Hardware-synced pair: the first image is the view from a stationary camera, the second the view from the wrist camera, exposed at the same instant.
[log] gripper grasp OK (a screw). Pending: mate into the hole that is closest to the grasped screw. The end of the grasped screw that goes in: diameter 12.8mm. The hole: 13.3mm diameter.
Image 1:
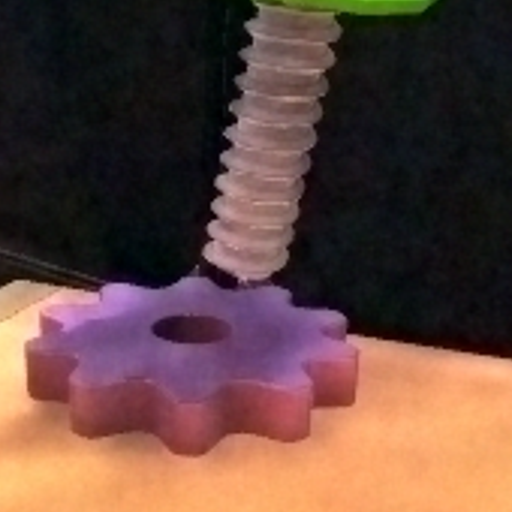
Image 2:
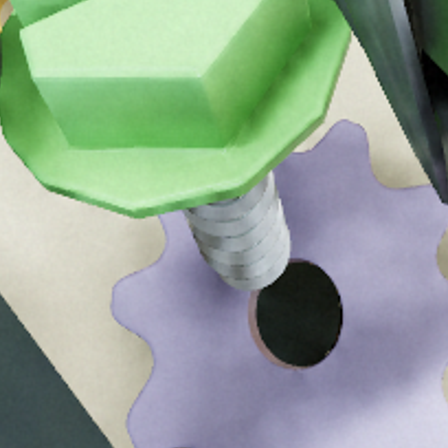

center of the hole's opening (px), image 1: (193, 328)
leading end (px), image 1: (238, 262)
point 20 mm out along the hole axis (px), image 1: (195, 207)
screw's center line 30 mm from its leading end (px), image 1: (276, 81)
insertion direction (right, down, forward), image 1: [-0.03, 0.96, 0.29]
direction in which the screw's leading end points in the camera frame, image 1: [-0.16, 0.81, 0.56]
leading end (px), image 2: (250, 247)
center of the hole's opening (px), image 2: (294, 312)
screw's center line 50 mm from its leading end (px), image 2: (172, 20)
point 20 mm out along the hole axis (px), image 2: (278, 311)
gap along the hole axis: 12.8 mm
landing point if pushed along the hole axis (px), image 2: (263, 253)
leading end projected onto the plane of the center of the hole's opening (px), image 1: (235, 341)
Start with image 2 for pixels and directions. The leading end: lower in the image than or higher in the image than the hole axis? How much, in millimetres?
higher, 7.4 mm
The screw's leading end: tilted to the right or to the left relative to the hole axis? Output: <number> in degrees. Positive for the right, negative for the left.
1
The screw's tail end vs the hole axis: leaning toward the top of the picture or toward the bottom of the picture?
up
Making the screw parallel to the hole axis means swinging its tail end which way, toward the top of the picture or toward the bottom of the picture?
down
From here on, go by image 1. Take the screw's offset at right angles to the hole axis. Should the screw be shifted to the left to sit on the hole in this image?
Yes
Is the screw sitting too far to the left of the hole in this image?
No
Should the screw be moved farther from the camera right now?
Yes
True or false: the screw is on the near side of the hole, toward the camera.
True
